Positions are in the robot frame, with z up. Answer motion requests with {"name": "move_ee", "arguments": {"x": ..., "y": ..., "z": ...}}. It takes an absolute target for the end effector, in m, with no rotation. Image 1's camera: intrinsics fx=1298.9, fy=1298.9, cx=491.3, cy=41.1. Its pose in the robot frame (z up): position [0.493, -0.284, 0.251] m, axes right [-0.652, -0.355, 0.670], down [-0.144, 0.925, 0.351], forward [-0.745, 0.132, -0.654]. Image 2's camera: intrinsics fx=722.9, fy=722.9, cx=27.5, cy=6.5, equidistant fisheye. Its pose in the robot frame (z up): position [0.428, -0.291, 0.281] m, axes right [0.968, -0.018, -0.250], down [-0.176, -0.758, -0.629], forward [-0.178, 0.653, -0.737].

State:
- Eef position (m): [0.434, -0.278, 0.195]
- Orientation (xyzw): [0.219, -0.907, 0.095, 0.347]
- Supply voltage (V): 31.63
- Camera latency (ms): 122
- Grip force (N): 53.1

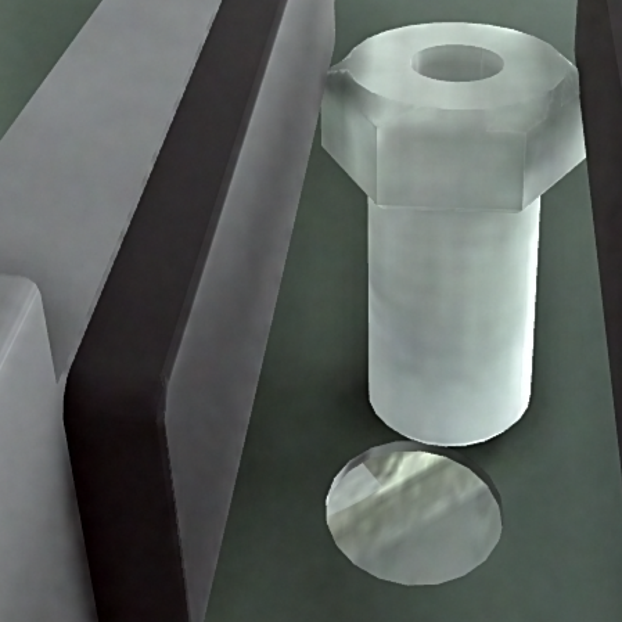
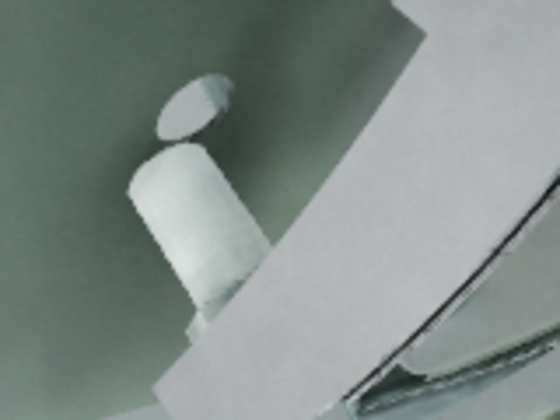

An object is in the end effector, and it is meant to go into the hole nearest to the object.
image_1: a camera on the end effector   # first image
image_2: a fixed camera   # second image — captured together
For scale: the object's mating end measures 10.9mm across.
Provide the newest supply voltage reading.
31.63 V
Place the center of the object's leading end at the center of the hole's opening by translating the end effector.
{"name": "move_ee", "arguments": {"x": 0.439, "y": -0.273, "z": 0.200}}
